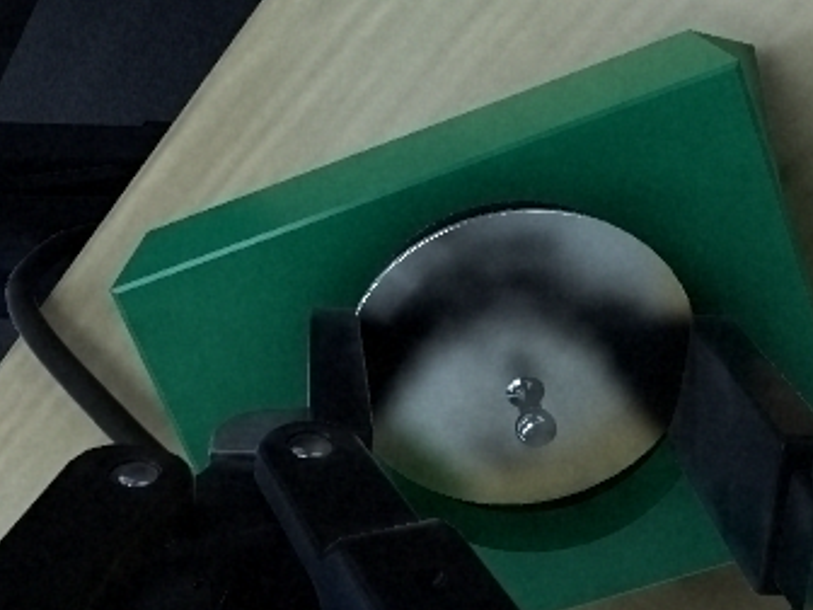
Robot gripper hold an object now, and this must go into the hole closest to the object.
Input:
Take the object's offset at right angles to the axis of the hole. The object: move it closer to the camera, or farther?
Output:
Farther
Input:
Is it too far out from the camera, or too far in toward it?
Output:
Too far in toward the camera, 13.2 mm.
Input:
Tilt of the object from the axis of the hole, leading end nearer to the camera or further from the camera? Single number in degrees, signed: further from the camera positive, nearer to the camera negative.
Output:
-11
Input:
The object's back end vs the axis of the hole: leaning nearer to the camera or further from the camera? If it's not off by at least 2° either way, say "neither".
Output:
Further
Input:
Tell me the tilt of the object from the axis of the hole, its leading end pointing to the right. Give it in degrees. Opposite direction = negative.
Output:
-1
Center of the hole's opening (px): (529, 400)
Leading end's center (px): (509, 336)
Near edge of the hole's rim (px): (490, 240)
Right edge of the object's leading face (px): (663, 300)
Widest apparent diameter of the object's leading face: 311 px
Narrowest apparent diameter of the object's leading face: 256 px
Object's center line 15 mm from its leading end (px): (527, 397)
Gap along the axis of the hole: 4.8 mm
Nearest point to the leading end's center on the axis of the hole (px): (532, 414)
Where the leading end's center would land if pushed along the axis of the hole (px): (506, 324)
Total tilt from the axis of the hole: 11°
